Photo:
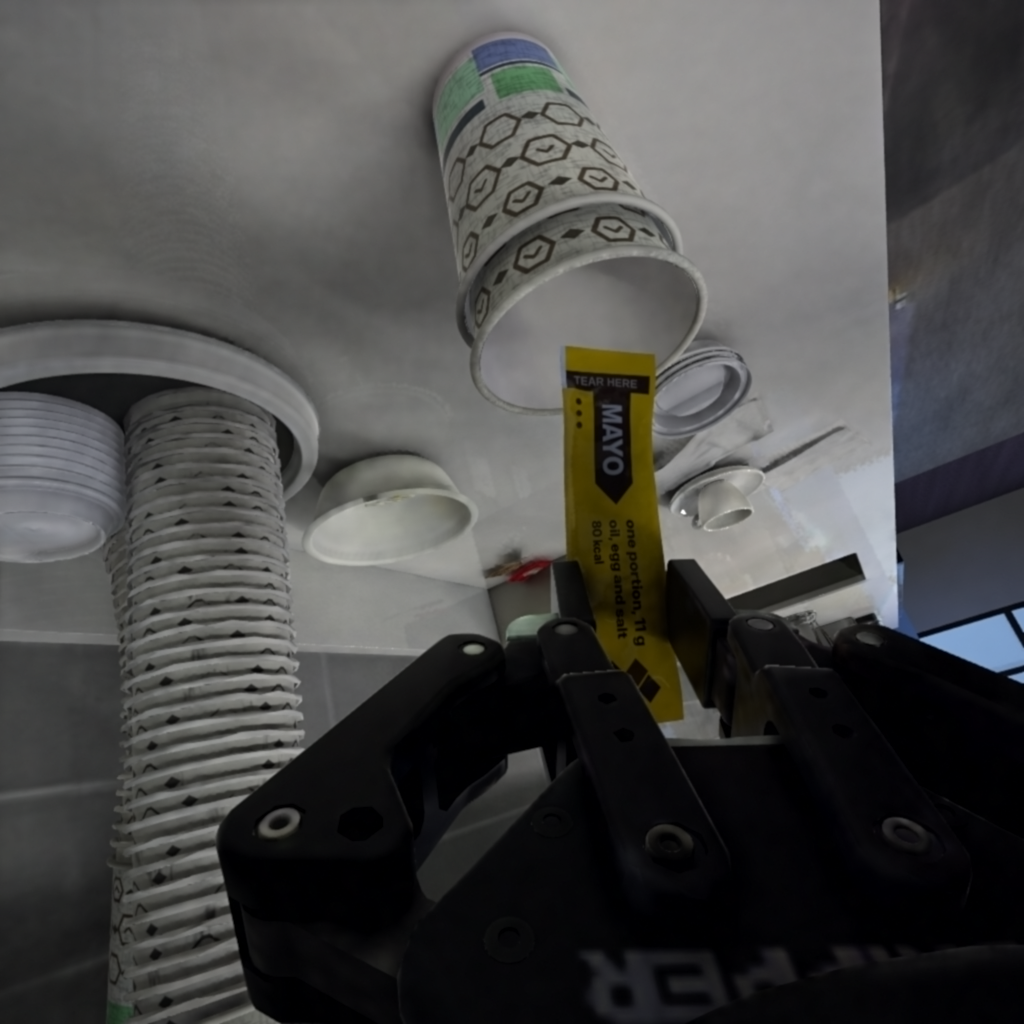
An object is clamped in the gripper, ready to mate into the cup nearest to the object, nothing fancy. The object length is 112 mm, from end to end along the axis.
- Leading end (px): (607,349)
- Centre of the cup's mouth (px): (588,346)
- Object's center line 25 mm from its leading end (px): (612,422)
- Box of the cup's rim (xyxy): [479, 257, 699, 411]
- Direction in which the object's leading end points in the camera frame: [0.00, -0.95, 0.32]
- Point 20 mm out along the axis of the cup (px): (605,390)
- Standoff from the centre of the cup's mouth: 25.7 mm
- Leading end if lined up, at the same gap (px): (610,403)
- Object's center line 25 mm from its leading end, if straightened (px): (634,416)
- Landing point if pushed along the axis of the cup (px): (583,286)

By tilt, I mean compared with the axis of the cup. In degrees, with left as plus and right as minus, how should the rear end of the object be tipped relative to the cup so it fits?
-15°

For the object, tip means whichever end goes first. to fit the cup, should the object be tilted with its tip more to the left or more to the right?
left

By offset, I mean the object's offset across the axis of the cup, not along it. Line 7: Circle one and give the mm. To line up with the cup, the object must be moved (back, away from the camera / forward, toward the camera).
Back, away from the camera, 32.7 mm

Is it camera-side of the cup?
Yes.
